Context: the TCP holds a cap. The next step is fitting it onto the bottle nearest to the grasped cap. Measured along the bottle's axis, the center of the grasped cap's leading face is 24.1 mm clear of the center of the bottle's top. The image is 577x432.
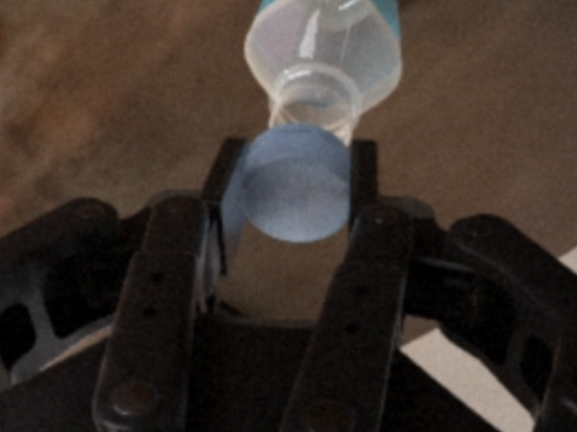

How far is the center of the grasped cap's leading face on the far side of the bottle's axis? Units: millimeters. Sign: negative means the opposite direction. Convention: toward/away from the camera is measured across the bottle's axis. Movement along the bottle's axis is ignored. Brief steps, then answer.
Leading end at [300, 167], bottle at [310, 132]
Gap along the axis ≈ 24.1 mm
Pushed straight on, it lands at [308, 120]
Its miss has a component of 10.9 px to the near side
Scale that way ≈ 2.56 px/mm
Offset = 10.9 / 2.56 = 4.3 mm
Answer: -4.3
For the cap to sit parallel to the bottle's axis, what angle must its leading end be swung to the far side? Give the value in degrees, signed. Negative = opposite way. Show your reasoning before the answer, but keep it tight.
Leading end at [300, 167]
10 mm back along its center line: [297, 189]
If it were straight, that would be at [296, 190]
The difference has a component of 1.2 px to the near side
At about 2.76 px/mm, that's 1.2 / 2.76 = 0.4 mm
Its rear end leans asin(0.4 / 10) = 2° that way, so its leading end points to the far side
Answer: -2
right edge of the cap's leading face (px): [354, 176]
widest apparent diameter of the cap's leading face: 110 px
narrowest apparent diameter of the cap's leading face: 87 px
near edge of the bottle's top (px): [316, 97]
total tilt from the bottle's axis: 3 degrees
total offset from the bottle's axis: 4.4 mm
